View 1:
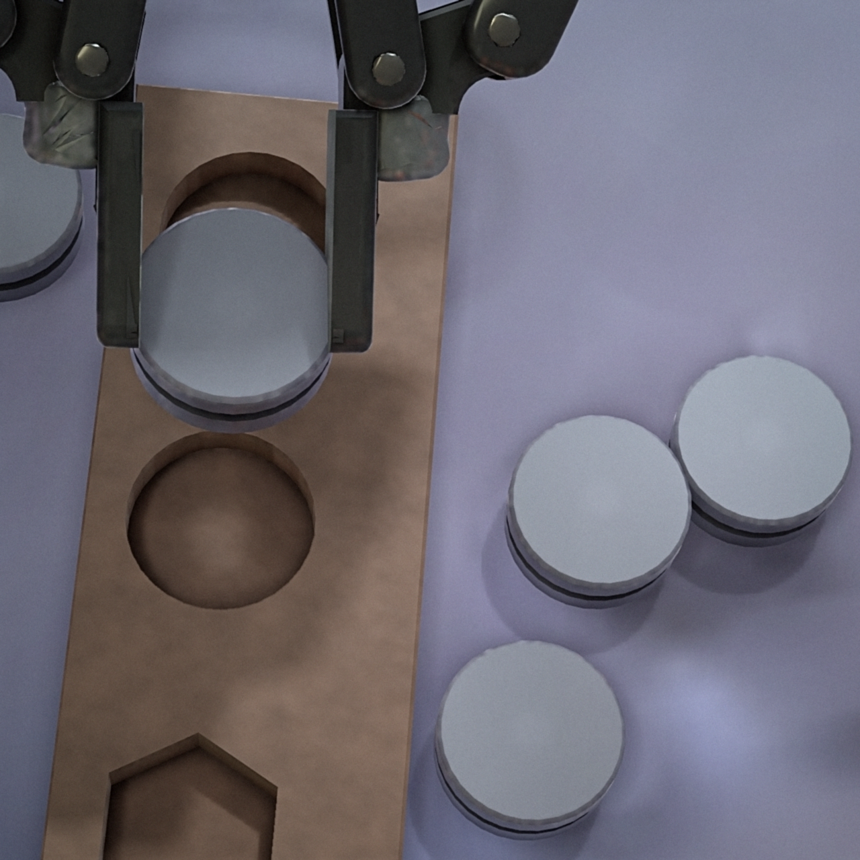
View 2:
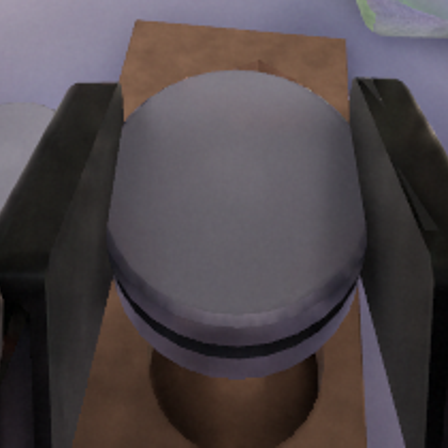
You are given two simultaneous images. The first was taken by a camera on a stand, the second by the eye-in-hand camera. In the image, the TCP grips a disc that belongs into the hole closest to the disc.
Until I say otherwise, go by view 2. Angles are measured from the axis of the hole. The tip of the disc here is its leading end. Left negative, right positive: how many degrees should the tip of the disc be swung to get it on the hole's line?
-2°
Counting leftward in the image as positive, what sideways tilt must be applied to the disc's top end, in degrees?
-2°
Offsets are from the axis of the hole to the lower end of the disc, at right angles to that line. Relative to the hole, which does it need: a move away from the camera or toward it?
away
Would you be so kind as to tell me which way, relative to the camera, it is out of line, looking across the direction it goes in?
Toward the camera
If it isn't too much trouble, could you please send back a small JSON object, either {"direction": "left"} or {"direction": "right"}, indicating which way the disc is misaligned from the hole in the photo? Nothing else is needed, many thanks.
{"direction": "left"}
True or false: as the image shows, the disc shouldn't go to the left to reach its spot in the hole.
True
